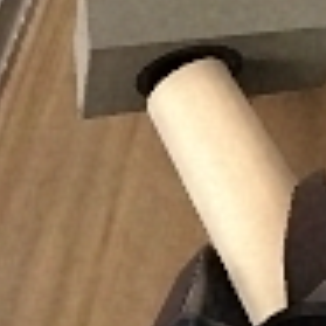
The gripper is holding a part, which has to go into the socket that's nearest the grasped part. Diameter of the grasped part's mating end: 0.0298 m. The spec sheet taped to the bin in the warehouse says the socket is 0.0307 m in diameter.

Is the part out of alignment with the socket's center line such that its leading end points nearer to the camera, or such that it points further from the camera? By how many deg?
Further, 2°
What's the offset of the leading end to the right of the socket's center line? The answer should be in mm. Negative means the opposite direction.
-2.1
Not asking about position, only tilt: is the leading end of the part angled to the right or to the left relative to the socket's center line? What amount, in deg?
Left, 16°
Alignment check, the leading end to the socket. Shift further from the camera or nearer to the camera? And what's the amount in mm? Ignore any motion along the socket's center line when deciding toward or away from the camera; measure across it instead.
Hard to tell from this view: probably between 1.0 mm nearer and 11.0 mm further. A closer look or another angle would help.
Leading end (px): (186, 86)
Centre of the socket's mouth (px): (190, 74)
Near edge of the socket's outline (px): (186, 53)
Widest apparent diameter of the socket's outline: 89 px
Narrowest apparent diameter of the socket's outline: 41 px
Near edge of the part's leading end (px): (181, 64)
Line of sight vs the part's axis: 64°
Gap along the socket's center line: 4.6 mm
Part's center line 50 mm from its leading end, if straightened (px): (220, 250)
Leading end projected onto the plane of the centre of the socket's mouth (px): (184, 74)
